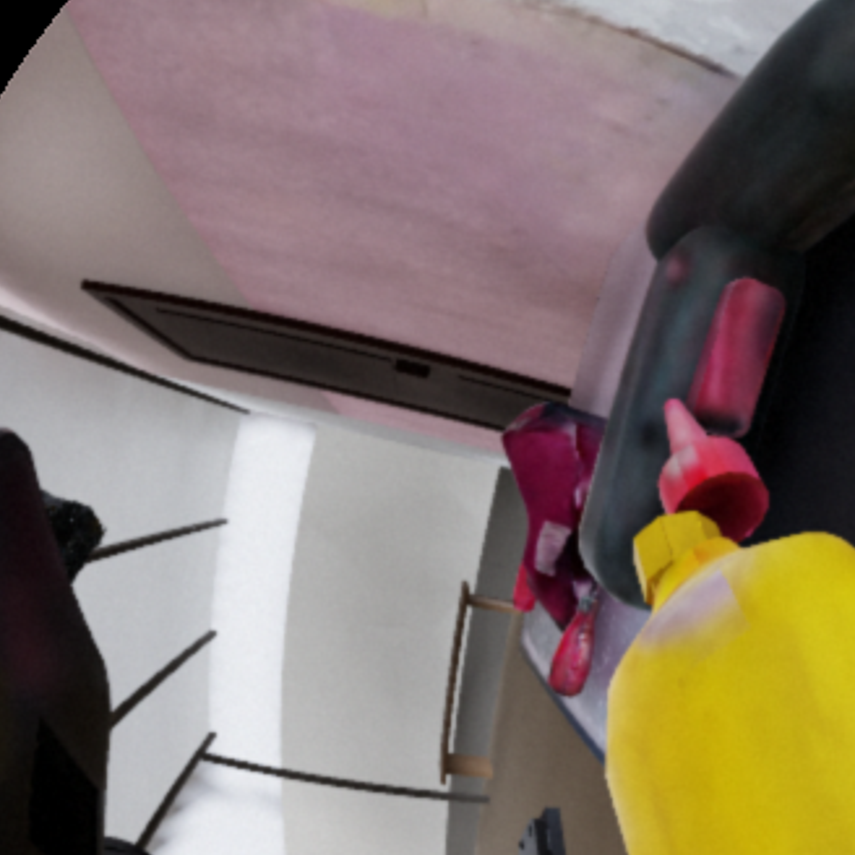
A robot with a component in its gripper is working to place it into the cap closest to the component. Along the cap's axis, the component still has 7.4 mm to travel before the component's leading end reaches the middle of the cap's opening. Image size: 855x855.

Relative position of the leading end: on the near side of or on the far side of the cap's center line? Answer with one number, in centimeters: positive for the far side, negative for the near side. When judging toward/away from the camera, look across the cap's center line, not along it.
-0.58
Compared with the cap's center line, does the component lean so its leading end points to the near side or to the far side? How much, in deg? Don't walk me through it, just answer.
Near side, 4°
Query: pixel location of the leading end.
(674, 541)
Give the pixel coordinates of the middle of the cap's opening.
(720, 513)
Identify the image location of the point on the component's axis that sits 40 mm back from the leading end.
(754, 762)
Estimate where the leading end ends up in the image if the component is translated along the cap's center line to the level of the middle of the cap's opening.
(664, 512)
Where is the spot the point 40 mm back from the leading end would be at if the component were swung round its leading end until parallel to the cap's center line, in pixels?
(753, 755)
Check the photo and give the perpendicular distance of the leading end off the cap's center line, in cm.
1.10 cm
